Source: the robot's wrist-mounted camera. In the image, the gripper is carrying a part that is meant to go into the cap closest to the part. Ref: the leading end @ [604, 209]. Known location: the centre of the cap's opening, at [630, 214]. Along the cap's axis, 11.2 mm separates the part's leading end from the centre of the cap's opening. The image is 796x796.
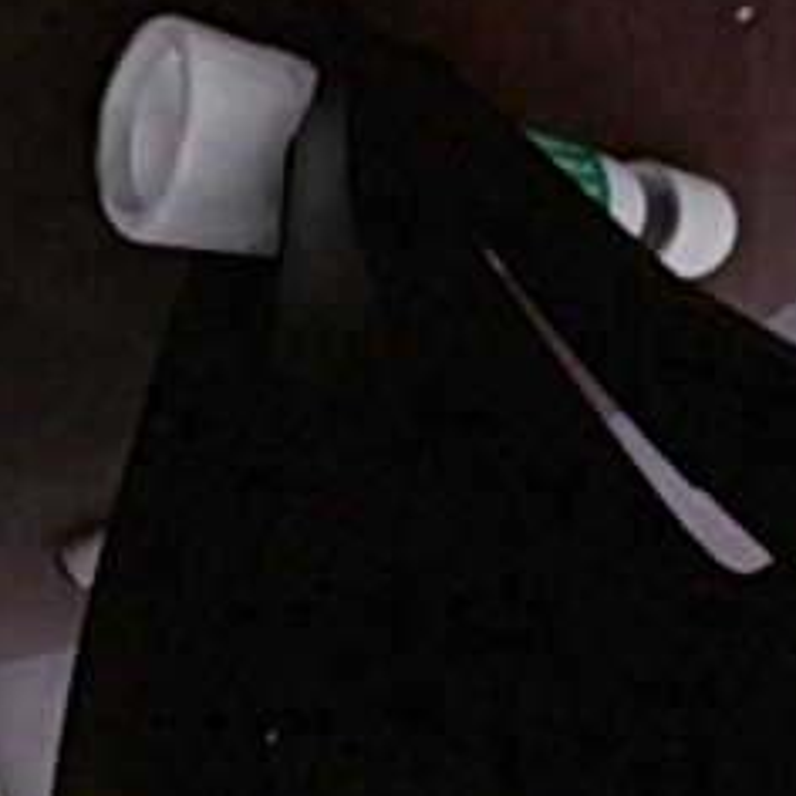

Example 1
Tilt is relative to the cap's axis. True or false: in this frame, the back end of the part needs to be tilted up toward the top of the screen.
True
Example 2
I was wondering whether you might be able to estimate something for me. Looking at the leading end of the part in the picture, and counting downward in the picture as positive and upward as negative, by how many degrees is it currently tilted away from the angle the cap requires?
-3°
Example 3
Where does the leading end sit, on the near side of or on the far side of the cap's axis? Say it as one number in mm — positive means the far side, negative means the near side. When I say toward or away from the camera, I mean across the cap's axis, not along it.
-2
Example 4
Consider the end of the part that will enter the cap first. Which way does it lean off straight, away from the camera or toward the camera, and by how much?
Away from the camera, 4°
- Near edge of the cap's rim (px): [673, 223]
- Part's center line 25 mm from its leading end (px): [505, 195]
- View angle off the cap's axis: 33 deg
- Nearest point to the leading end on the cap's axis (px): [591, 206]
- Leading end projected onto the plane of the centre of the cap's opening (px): [642, 217]
